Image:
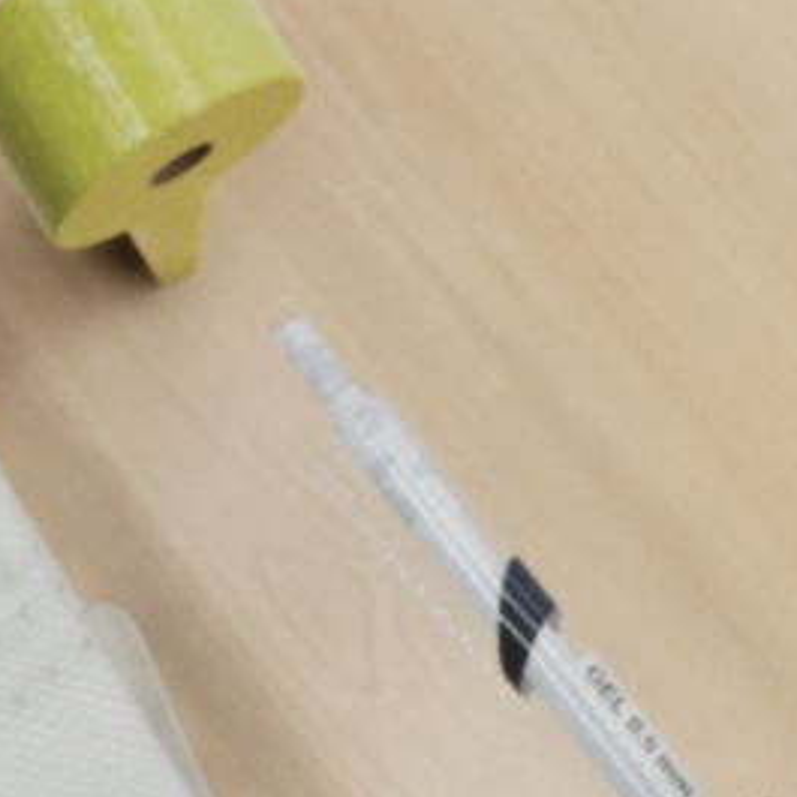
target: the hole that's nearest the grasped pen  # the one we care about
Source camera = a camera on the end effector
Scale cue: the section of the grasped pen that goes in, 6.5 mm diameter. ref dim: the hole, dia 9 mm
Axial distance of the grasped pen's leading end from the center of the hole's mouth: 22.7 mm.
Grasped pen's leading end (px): x=274, y=310
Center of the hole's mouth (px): x=181, y=164
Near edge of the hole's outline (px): x=177, y=157
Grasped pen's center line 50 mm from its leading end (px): x=522, y=629
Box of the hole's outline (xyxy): [151, 144, 211, 185]
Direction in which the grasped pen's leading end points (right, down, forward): [-0.62, -0.78, 0.05]
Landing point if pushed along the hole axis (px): x=179, y=160
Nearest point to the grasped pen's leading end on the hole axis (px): x=275, y=312

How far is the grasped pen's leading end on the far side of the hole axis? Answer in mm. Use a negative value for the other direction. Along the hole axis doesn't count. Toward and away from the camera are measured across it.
-2

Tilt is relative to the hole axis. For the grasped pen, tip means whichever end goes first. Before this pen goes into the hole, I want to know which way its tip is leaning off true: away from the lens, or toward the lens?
Away from the lens

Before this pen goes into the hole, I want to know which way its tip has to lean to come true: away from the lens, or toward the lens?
Toward the lens

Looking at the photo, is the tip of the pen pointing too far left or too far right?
It's pointing too far left.

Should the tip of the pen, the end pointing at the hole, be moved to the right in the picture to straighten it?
Yes
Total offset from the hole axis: 2 mm
